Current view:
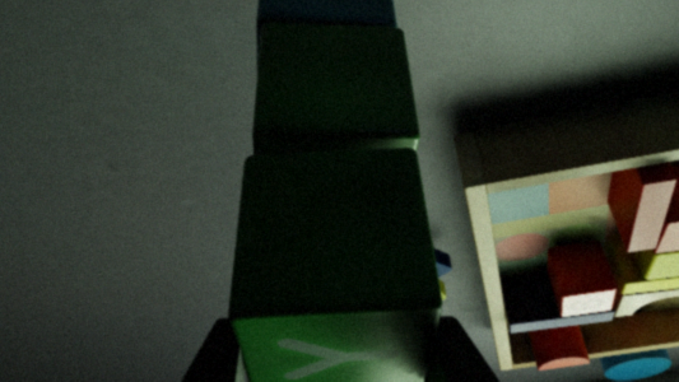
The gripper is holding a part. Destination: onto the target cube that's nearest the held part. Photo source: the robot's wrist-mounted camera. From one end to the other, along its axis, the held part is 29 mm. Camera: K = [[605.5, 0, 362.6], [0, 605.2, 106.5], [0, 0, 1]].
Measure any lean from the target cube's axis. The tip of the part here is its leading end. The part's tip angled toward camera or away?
away

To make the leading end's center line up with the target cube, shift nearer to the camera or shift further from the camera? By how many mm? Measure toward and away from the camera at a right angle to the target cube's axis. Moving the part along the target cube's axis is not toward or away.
0.3 mm nearer

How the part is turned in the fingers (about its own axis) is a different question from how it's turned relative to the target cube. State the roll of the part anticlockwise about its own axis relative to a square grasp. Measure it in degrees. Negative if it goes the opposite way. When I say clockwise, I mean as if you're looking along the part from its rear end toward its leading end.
5

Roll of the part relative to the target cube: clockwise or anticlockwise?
Anticlockwise

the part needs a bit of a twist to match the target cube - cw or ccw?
cw
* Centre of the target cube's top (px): (333, 183)
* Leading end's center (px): (333, 201)
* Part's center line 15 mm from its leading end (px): (336, 274)
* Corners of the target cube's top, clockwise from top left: (250, 132), (423, 135), (399, 224), (257, 224)
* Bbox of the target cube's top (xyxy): [250, 132, 423, 224]
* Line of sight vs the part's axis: 52 degrees
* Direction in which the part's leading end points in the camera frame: [-0.06, -0.69, 0.72]
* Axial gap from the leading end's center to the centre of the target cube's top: 3.9 mm
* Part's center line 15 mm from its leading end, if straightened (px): (336, 277)
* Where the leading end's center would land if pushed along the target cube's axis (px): (333, 184)
